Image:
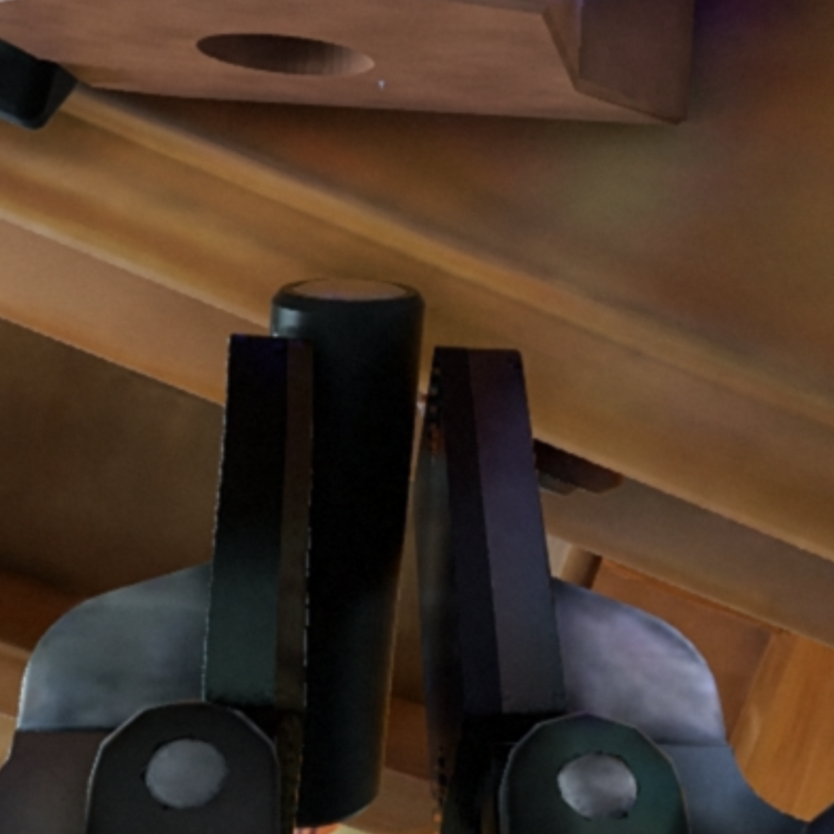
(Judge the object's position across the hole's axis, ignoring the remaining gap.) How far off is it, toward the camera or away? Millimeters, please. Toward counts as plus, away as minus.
-2 mm
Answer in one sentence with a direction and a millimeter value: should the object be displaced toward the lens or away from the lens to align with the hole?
It should be displaced 2 mm toward the lens.
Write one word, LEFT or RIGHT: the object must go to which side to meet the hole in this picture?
LEFT
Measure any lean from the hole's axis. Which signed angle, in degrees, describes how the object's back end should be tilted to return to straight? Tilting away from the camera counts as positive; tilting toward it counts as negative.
-14°
